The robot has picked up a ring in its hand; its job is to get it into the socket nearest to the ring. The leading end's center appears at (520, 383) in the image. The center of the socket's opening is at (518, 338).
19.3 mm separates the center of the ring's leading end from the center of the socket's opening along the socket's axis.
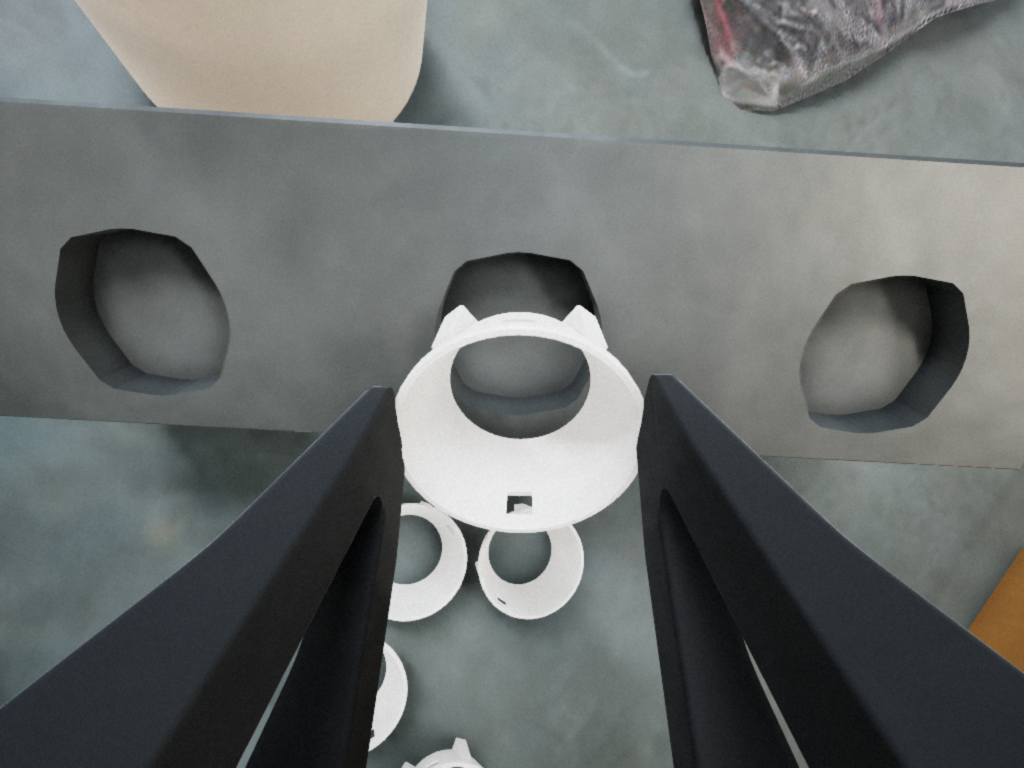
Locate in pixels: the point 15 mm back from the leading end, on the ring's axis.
(519, 433)
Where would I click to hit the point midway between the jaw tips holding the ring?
(518, 410)
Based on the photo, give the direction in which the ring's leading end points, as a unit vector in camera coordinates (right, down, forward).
[0.02, -0.52, 0.85]
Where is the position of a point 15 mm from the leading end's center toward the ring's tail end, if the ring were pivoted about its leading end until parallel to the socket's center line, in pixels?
(521, 417)
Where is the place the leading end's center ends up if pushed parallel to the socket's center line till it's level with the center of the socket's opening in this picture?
(518, 351)
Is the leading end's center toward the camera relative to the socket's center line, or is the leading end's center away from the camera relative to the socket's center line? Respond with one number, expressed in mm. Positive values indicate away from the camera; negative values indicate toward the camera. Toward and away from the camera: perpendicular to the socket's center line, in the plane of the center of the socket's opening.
3.1
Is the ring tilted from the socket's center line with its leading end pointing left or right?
right
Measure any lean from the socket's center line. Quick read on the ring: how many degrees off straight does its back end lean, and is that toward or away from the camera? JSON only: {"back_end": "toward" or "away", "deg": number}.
{"back_end": "away", "deg": 11}
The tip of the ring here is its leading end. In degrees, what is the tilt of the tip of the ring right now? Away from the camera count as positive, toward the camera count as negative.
-11°
